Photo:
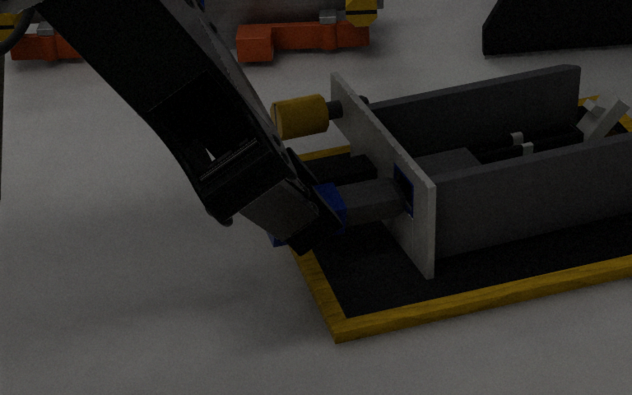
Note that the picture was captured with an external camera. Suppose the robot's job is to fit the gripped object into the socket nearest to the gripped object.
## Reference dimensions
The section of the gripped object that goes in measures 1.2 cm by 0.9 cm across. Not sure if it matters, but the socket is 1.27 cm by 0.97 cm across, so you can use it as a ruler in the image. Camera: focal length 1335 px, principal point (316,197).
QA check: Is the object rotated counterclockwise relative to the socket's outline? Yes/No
No
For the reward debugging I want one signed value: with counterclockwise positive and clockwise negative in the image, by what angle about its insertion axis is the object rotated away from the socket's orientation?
-12°
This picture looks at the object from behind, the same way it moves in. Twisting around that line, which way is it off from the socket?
Clockwise.
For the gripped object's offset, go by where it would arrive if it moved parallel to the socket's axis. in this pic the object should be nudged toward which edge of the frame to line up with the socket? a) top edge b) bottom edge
a
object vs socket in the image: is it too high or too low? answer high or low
low
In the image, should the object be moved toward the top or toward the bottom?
Top
